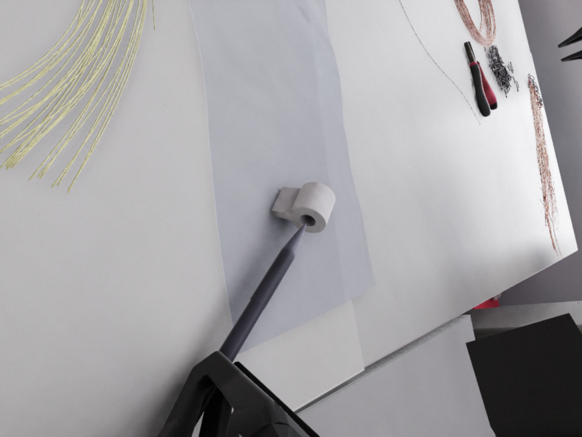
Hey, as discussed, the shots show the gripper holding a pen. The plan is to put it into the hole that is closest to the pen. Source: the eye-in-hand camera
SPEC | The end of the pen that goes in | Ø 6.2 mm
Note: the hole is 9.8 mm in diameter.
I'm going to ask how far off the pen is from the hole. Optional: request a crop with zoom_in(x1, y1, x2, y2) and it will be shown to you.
zoom_in(250, 180, 350, 280)
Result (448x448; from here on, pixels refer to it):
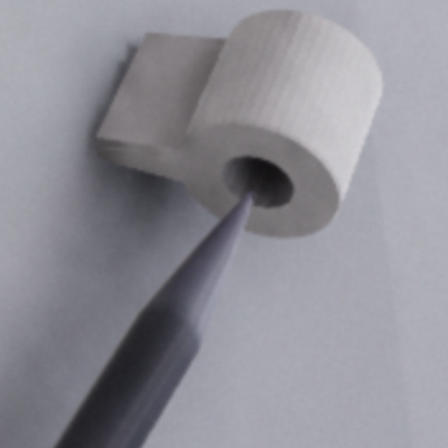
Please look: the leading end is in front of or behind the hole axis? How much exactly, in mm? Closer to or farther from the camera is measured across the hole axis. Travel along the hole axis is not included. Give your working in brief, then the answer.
Leading end at (251, 193), hole at (257, 182)
Gap along the axis ≈ 0.9 mm
Pushed straight in, it lands at (253, 188)
Its miss has a component of 7.1 px away from the viewer
Scale that way ≈ 4.7 px/mm
Offset = 7.1 / 4.7 = 1.5 mm
So: Behind, 1.5 mm
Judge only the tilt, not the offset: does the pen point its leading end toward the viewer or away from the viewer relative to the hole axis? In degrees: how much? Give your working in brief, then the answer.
If it were straight, the pen would be seen about 53° from end-on
It's seen about 51° from end-on
Its back end leans 53 - 51 = 2° toward the viewer, so its leading end points away from the viewer
So: Away, 2 degrees
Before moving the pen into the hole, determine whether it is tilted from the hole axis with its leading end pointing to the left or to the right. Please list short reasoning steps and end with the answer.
Leading end at (251, 193)
30 mm back along its center line: (151, 360)
If it were straight, that would be at (177, 376)
The difference has a component of 30.2 px to the left
At about 8.3 px/mm, that's 30.2 / 8.3 = 3.6 mm
Its back end leans asin(3.6 / 30) = 7° that way, so its leading end points to the right
So: Right
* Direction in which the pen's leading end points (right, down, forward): [0.42, -0.66, 0.62]
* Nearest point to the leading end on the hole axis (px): (255, 187)
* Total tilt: 7 degrees
